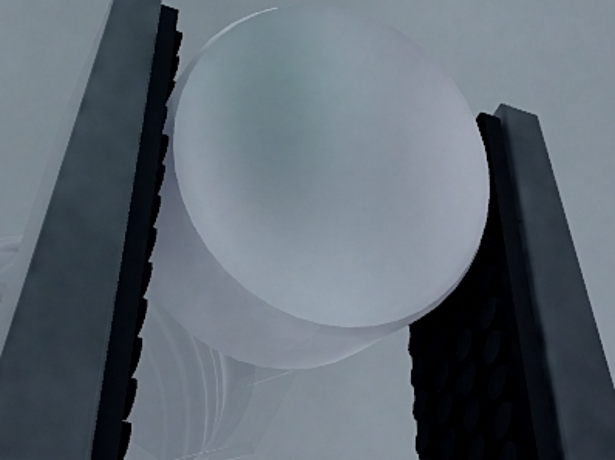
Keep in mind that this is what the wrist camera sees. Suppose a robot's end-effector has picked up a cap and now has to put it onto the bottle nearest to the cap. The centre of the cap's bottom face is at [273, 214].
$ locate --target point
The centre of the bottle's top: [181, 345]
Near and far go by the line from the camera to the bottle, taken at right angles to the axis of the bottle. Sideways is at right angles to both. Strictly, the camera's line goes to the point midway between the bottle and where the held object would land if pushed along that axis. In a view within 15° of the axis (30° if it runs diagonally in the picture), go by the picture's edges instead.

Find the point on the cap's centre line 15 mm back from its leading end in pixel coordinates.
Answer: [324, 169]
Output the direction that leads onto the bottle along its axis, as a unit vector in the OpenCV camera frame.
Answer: [-0.41, 0.36, 0.84]
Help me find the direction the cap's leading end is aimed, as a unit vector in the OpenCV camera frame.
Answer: [-0.34, 0.42, 0.84]
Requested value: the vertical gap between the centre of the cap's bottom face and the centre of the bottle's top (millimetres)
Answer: 13 mm
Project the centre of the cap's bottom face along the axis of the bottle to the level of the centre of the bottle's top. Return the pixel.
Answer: [229, 241]
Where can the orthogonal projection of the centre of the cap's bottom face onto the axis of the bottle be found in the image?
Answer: [223, 325]
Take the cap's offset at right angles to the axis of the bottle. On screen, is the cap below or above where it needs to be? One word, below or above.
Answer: above
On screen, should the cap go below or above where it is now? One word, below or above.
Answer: below
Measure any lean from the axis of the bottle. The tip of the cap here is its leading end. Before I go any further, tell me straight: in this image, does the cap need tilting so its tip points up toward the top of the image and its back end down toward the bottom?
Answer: Yes
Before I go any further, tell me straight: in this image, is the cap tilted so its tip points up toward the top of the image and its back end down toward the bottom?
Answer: No
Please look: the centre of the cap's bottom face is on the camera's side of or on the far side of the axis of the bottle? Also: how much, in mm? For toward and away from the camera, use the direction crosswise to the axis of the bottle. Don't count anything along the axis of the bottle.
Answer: Far side, 11 mm
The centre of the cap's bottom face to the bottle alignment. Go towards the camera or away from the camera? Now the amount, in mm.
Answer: Towards, 11 mm
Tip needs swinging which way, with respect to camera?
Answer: Toward the camera.
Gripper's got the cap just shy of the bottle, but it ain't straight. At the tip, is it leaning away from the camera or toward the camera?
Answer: Away
